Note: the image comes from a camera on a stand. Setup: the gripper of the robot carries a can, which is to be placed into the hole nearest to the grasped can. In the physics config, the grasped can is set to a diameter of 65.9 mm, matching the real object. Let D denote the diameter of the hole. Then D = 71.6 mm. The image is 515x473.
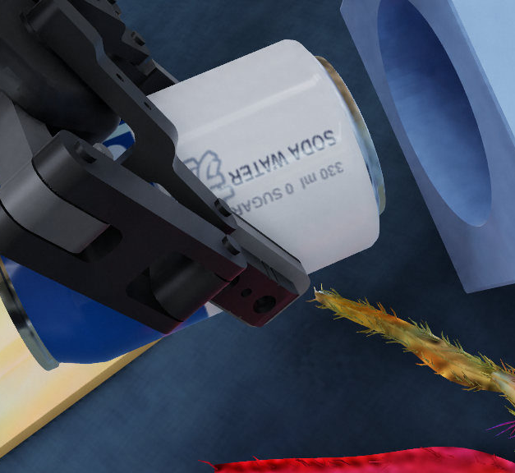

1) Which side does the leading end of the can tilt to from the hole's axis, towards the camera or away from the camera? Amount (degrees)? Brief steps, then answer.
If it were straight, the can would be seen about 79° from end-on
It's seen about 77° from end-on
Its back end leans 79 - 77 = 2° towards the camera, so its leading end points away from the camera
Final answer: 2° away
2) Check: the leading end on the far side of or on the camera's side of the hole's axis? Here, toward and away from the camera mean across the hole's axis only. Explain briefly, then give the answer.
Leading end at (349, 134), hole at (430, 111)
Gap along the axis ≈ 22.5 mm
Pushed straight in, it lands at (418, 106)
Its miss has a component of 9.4 px away from the camera
Scale that way ≈ 0.93 px/mm
Offset = 9.4 / 0.93 = 10.1 mm
Final answer: Far side
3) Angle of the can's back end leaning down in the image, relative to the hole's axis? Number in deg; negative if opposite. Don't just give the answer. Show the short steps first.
Leading end at (349, 134)
50 mm back along its center line: (194, 200)
If it were straight, that would be at (193, 199)
The difference has a component of 1.1 px down in the image
At about 3.42 px/mm, that's 1.1 / 3.42 = 0.3 mm
Its back end leans asin(0.3 / 50) = 0° that way
Final answer: 0
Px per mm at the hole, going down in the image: 3.5
